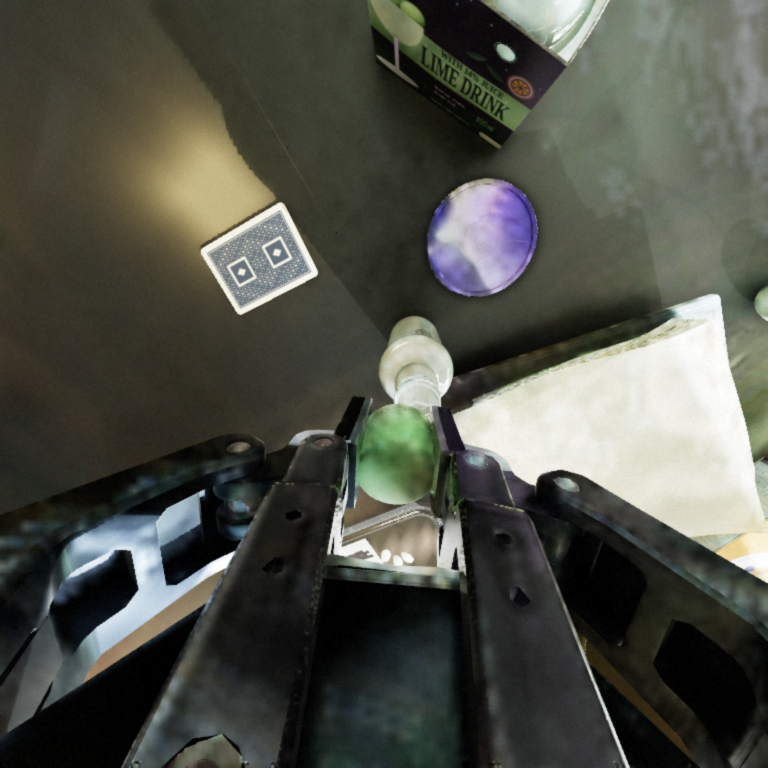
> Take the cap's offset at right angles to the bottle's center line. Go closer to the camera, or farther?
Farther.

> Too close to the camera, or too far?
Too close.

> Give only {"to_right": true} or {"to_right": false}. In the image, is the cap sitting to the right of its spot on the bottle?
{"to_right": false}

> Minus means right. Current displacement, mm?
8 mm

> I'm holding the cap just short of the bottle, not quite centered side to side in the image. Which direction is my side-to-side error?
Leftward.

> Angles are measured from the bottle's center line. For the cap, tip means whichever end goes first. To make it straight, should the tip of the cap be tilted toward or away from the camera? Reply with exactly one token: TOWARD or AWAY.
AWAY

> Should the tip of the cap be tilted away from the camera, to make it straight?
Yes
